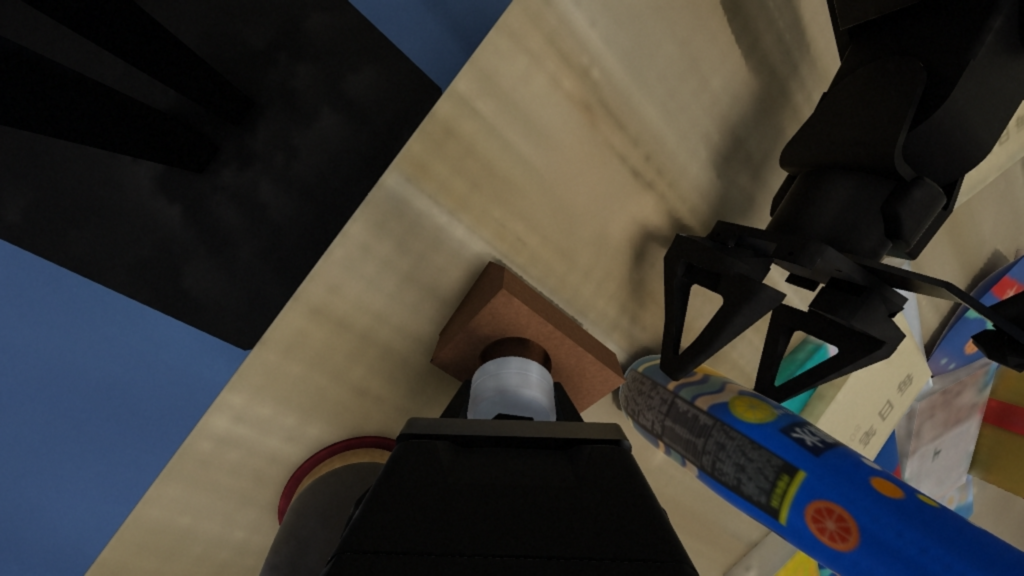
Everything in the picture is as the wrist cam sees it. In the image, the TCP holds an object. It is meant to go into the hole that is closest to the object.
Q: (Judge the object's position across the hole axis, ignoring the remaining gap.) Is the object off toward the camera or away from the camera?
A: toward the camera

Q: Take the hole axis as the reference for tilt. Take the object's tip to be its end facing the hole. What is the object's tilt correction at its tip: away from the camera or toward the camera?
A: The tip needs 4° away from the camera.

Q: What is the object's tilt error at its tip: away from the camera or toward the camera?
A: The tip is off by 4° toward the camera.

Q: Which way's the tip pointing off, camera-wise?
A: Toward the camera.
